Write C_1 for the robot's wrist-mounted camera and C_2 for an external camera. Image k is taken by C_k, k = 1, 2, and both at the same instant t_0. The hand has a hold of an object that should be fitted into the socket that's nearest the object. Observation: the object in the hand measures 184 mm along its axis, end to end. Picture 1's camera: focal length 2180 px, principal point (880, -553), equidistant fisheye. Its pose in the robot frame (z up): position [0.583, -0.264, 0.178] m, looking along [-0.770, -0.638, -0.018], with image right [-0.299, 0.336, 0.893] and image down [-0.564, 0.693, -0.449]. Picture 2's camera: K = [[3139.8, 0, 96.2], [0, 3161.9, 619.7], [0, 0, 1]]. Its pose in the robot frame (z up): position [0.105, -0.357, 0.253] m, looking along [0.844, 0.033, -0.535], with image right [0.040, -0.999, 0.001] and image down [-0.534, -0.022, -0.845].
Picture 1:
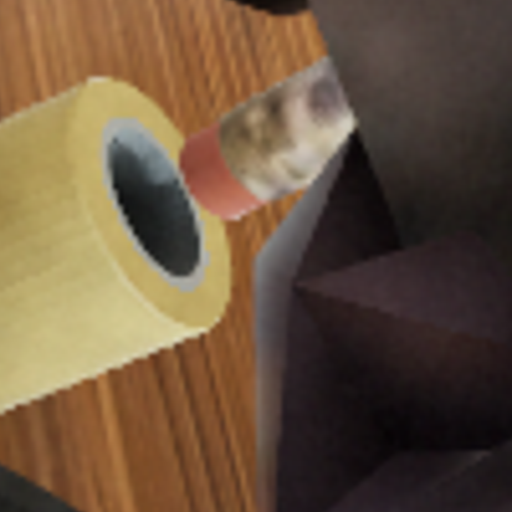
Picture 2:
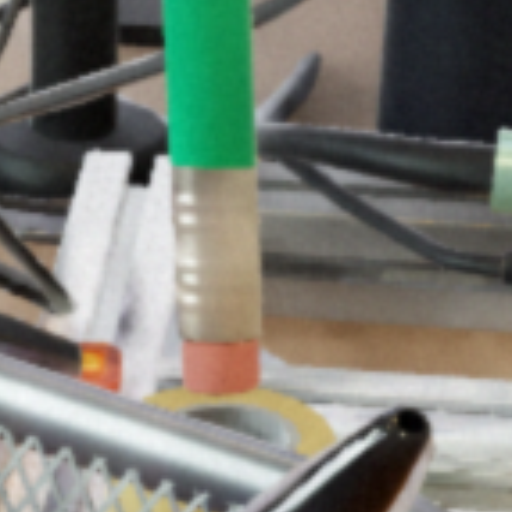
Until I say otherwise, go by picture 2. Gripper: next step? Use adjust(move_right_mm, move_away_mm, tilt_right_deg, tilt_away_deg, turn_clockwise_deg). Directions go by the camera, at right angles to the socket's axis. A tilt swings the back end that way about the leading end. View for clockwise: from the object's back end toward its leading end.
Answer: adjust(0.0, 0.1, 3, -13, 0)
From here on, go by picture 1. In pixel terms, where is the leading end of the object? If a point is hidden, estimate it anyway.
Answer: (207, 180)
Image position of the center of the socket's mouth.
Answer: (154, 202)
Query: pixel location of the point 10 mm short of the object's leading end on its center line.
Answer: (279, 140)
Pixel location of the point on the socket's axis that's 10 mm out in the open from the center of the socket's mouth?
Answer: (239, 165)
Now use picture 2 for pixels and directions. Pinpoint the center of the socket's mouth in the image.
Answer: (220, 438)
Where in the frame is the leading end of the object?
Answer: (221, 390)
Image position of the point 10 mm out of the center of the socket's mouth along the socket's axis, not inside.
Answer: (222, 359)
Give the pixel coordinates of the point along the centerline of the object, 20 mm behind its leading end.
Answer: (216, 213)
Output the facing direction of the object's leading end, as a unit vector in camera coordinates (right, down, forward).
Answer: [0.04, 0.95, 0.32]
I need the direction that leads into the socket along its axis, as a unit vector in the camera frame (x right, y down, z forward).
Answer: [0.00, 0.84, 0.53]
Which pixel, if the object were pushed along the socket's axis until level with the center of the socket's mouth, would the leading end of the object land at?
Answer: (220, 439)
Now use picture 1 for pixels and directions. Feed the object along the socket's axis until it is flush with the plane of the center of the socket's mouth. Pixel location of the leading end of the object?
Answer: (155, 203)
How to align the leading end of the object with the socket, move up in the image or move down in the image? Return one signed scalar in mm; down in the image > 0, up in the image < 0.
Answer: -0.1
